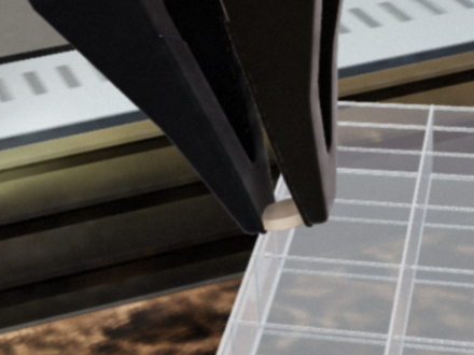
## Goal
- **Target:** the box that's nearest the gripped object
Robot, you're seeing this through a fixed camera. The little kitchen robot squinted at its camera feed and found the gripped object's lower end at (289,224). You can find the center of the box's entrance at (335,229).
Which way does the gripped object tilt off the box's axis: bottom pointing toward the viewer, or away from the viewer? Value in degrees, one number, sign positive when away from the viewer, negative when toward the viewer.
-12
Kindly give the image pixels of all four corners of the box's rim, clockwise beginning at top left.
(275,198), (411,206), (400,264), (255,253)
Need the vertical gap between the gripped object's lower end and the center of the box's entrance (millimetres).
2 mm
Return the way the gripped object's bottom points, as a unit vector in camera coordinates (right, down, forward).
[0.29, 0.93, 0.22]
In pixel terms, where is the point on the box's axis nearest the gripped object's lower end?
(335,221)
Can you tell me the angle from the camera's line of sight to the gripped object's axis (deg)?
72 deg
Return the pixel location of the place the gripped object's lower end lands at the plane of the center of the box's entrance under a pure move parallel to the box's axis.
(289,233)
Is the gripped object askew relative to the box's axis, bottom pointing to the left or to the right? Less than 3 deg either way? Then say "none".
right
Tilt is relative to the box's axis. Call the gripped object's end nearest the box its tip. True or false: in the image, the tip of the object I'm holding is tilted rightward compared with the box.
True
